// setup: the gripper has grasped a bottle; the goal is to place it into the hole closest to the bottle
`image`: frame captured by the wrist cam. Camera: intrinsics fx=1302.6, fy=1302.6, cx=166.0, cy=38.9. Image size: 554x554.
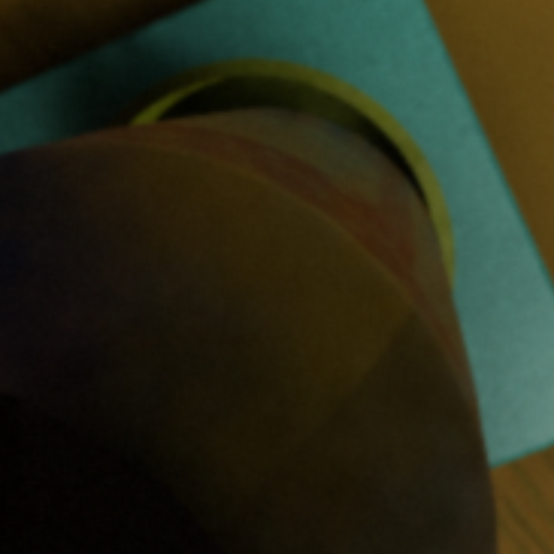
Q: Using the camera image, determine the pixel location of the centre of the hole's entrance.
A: (252, 256)
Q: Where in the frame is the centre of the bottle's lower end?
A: (266, 282)
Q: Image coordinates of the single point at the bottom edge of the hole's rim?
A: (252, 439)
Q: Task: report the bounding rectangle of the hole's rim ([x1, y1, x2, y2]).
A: [76, 76, 435, 438]
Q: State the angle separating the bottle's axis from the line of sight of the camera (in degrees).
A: 11
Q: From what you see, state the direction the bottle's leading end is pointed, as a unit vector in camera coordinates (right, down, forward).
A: [0.18, 0.03, 0.98]
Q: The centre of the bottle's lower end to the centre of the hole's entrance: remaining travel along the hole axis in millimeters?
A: Hard to tell when looking along the axis: about 0 to 22 mm. A side view would help.
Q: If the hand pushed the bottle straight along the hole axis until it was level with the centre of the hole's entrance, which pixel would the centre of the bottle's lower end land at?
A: (269, 277)
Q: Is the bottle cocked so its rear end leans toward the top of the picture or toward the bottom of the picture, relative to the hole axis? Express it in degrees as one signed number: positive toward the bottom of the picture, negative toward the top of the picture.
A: -1
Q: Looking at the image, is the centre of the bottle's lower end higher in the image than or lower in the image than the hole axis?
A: lower
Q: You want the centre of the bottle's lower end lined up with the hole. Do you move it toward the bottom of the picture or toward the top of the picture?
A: up
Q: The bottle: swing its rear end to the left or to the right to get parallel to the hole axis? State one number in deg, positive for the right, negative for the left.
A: 0
